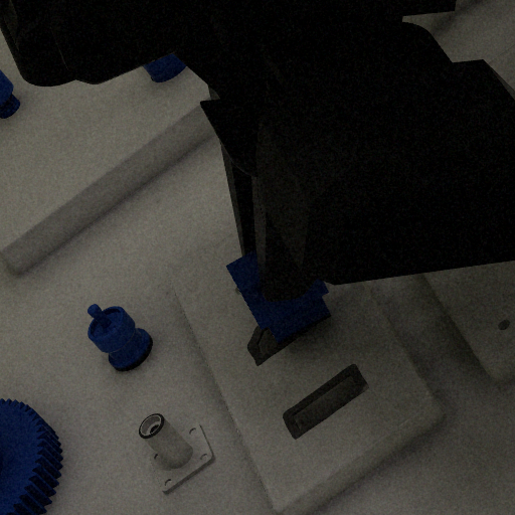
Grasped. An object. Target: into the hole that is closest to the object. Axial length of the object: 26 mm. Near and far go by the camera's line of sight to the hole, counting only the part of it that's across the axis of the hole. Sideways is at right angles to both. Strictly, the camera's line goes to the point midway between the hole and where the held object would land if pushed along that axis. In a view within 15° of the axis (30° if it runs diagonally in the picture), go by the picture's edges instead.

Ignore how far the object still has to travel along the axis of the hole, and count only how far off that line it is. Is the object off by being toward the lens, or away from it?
Toward the lens, 7.0 mm.

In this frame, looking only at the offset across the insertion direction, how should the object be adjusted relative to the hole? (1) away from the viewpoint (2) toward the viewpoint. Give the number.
1

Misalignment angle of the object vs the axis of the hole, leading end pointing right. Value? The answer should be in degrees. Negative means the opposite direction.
-8.7

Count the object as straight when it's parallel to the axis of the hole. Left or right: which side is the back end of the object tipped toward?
Right

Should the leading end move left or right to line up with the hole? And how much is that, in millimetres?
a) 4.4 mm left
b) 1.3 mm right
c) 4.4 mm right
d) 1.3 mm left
a

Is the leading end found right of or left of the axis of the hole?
right

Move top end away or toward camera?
away

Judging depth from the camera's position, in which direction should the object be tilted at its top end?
Away from the camera's position
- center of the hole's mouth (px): (284, 327)
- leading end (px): (300, 322)
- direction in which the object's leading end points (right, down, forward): [0.36, 0.65, 0.66]
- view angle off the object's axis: 45.9°
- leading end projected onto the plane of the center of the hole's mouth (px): (305, 328)
